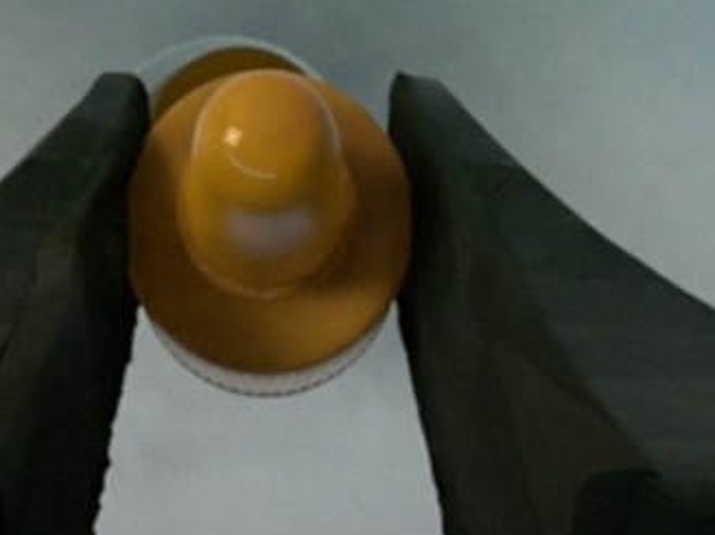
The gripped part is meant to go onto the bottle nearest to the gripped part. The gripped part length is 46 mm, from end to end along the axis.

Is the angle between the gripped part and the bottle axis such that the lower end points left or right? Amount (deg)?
Right, 4.5°
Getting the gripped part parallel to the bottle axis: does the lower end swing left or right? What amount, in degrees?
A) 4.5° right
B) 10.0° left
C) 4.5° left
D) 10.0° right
C
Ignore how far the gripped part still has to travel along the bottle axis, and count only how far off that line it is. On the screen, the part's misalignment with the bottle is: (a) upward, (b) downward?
(b) downward
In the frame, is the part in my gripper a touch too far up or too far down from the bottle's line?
down
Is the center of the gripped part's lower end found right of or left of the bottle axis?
Right
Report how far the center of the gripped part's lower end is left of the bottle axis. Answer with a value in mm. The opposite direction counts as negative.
-3
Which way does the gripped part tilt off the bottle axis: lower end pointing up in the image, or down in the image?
Down
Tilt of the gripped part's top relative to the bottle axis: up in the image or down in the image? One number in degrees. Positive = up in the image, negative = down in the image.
+11.0
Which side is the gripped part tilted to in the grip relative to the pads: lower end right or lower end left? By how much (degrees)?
Right, 1.0°
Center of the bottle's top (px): (241, 139)
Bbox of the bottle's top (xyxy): [148, 46, 332, 238]
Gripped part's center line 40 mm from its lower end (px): (266, 146)
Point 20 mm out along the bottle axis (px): (250, 120)
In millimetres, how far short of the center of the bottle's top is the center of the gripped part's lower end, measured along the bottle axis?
Can't tell exactly from nearly end-on: roughly 9 to 24 mm. A look from the side would help.
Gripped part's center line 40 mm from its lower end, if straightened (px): (305, 246)
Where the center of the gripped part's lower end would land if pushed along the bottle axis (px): (259, 248)
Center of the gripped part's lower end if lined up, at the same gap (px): (246, 127)
